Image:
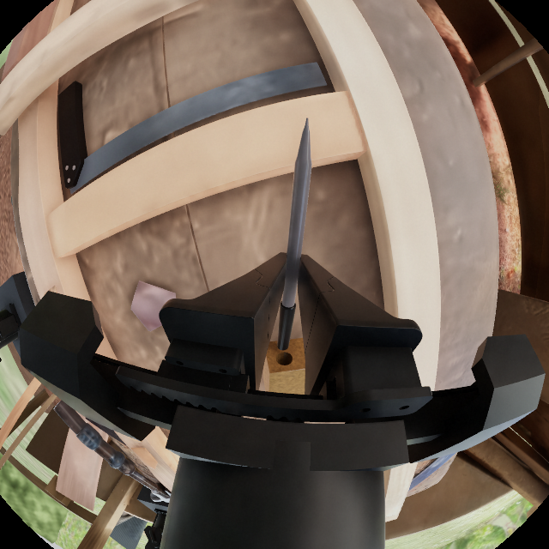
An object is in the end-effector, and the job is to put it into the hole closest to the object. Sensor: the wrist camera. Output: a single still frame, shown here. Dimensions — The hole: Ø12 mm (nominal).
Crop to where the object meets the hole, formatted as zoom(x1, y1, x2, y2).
zoom(230, 280, 330, 380)
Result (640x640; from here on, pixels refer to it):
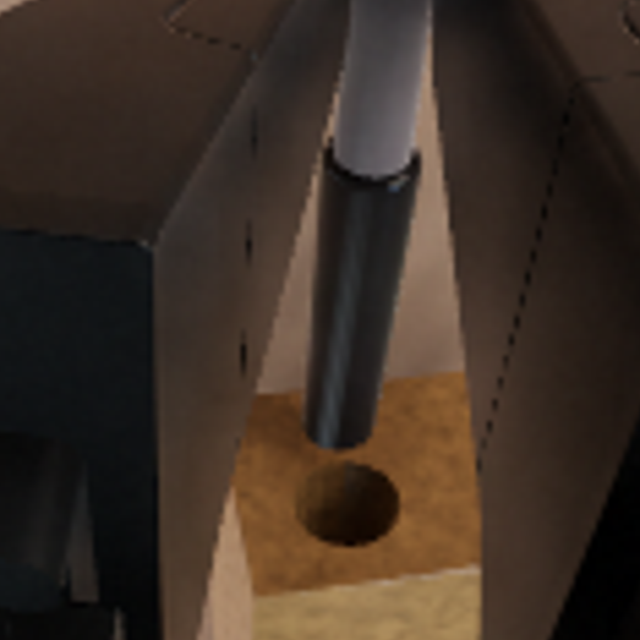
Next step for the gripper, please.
Move the object 2 mm right and 7 mm to the near side. Then slide it straight in.
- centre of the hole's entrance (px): (346, 503)
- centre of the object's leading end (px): (337, 430)
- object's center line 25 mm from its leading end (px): (356, 283)
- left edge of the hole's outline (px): (292, 497)
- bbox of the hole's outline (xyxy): [292, 461, 401, 547]
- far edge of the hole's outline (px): (351, 461)
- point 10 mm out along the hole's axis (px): (353, 449)
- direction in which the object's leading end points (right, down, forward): [-0.05, 0.81, 0.58]
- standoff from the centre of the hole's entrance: 4 mm
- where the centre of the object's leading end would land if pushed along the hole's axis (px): (334, 453)
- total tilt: 2°
